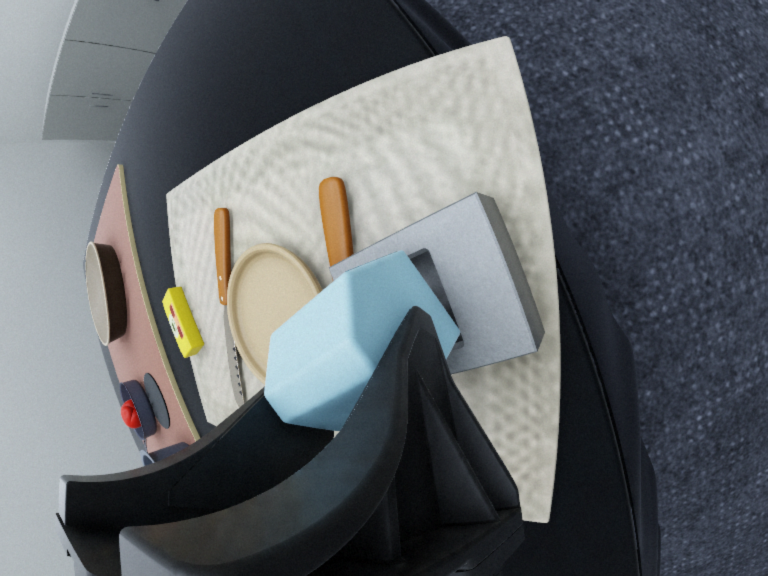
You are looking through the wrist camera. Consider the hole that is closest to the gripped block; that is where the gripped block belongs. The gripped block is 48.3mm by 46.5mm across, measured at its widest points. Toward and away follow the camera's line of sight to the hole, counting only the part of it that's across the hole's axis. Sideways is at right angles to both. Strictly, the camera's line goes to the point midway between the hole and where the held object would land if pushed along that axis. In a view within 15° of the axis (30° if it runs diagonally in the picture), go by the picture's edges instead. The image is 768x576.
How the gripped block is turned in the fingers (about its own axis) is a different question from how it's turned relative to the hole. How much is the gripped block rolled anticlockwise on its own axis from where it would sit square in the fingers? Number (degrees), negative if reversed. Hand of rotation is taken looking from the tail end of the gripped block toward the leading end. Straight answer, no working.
13

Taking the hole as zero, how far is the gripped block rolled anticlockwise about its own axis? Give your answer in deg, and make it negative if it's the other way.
12

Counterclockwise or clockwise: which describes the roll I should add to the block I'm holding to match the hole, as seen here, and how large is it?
Clockwise, 12°.

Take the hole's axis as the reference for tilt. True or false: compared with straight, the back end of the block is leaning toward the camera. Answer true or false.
true

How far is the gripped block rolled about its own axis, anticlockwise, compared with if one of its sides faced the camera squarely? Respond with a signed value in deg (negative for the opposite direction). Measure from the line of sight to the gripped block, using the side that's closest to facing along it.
-6

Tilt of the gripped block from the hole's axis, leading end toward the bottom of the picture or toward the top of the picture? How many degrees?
8° up

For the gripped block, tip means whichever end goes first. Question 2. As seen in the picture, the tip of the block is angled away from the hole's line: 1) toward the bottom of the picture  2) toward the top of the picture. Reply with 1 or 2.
2
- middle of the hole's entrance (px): (405, 312)
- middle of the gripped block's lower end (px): (396, 315)
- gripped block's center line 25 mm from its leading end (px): (375, 332)
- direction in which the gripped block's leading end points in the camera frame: [0.38, -0.23, 0.89]
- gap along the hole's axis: 8.3 mm
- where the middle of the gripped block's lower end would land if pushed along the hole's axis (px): (404, 311)
